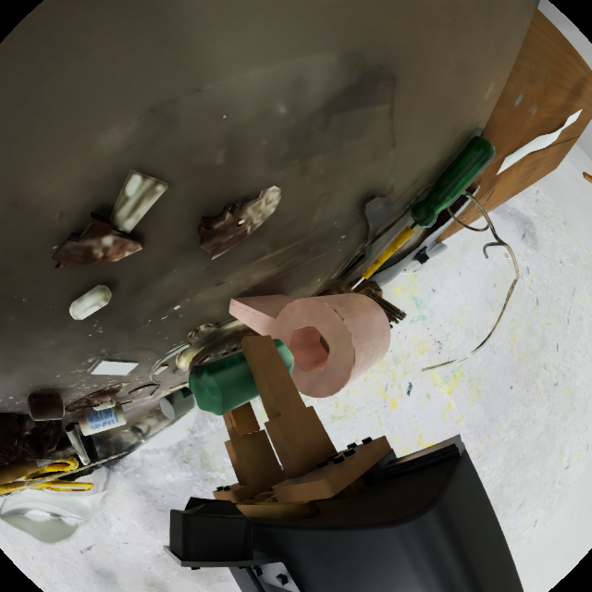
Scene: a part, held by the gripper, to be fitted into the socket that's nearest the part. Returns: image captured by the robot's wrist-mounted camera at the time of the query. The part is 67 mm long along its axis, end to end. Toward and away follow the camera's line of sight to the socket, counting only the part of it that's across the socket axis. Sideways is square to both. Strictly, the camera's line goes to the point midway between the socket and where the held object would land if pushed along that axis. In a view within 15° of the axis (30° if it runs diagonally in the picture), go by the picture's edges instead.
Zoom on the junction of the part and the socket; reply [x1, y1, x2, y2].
[130, 210, 400, 480]
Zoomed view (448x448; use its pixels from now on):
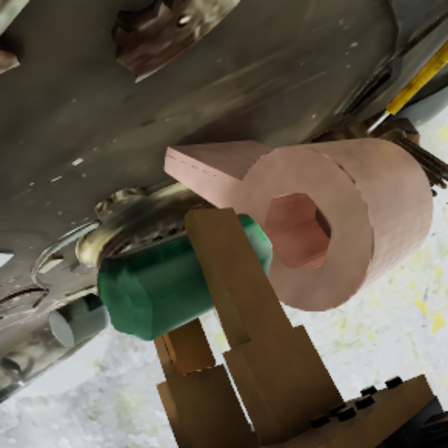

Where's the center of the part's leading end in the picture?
(249, 246)

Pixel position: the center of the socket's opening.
(295, 231)

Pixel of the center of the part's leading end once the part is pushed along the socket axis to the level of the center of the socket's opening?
(300, 228)

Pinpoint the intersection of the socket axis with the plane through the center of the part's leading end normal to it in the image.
(244, 249)

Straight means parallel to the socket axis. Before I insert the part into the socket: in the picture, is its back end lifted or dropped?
Dropped

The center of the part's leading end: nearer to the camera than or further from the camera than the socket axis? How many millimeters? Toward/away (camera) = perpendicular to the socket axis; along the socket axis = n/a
Nearer, 2.6 mm

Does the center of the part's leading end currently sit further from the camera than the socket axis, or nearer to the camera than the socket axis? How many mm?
Nearer, 2.6 mm
